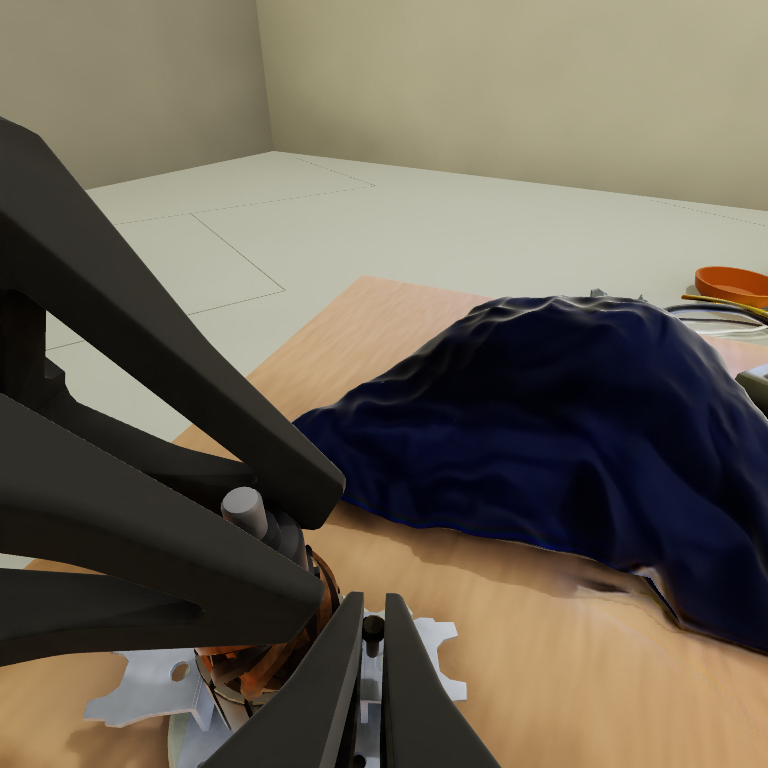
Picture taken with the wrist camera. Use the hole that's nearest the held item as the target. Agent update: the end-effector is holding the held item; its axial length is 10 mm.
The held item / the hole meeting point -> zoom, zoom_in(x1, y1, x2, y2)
zoom_in(310, 570, 420, 680)
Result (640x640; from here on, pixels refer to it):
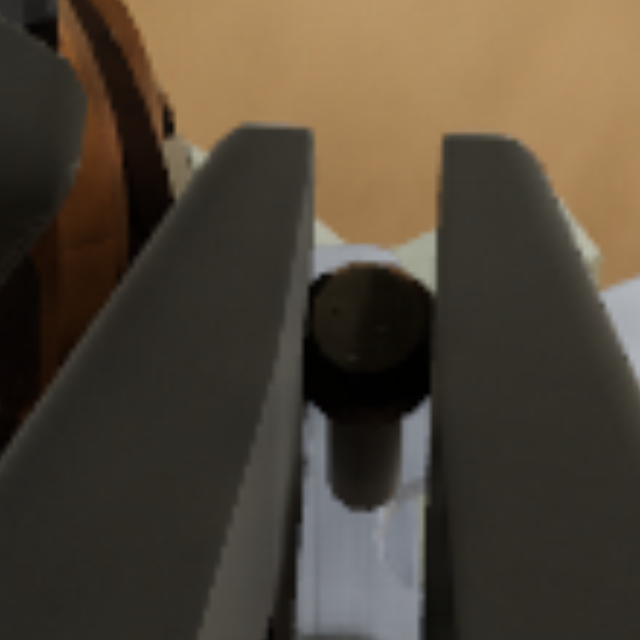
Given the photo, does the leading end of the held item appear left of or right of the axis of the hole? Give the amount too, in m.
Left, 0.0027 m
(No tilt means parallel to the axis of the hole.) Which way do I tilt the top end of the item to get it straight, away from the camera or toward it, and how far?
Toward the camera, 6 degrees
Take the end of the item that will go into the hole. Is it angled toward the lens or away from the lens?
Toward the lens
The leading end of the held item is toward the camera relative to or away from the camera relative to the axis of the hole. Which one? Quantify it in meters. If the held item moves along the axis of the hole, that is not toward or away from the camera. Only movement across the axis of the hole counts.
Toward, 0.0015 m
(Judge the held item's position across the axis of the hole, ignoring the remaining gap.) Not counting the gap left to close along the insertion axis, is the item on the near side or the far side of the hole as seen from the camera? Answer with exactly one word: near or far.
near
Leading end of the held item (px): [364, 481]
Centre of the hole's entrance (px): [434, 533]
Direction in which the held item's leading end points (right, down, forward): [-0.02, 0.87, 0.50]
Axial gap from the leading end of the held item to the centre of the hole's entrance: 0.0077 m
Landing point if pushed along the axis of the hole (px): [365, 576]
